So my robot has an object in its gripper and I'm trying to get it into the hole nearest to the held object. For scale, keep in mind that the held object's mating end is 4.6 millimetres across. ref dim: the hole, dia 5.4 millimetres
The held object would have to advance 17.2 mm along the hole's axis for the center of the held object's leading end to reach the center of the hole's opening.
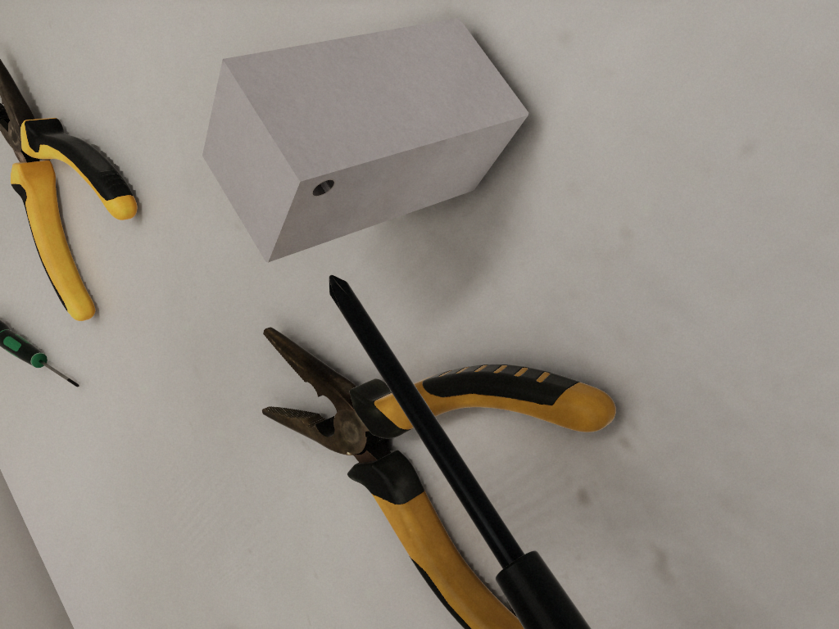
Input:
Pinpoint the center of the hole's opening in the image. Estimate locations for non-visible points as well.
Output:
(323, 188)

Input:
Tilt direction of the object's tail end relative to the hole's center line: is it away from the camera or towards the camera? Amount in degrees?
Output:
Towards, 15.0 degrees

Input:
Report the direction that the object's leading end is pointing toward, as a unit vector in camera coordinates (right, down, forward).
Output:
[-0.50, -0.73, 0.46]

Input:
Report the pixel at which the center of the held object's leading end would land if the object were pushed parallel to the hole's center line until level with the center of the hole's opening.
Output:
(292, 213)

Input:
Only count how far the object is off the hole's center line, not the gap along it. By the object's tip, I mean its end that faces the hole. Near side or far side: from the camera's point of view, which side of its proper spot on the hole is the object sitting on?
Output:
Far side

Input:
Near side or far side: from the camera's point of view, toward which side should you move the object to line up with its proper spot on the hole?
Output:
Near side

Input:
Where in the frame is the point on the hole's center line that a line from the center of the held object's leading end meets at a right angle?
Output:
(363, 251)

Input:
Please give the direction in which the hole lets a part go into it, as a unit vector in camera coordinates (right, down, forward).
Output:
[-0.53, -0.82, 0.22]

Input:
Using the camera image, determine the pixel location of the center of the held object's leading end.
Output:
(330, 276)

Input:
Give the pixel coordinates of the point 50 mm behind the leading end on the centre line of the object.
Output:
(451, 466)

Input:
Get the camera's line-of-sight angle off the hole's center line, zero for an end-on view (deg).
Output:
65.2 degrees
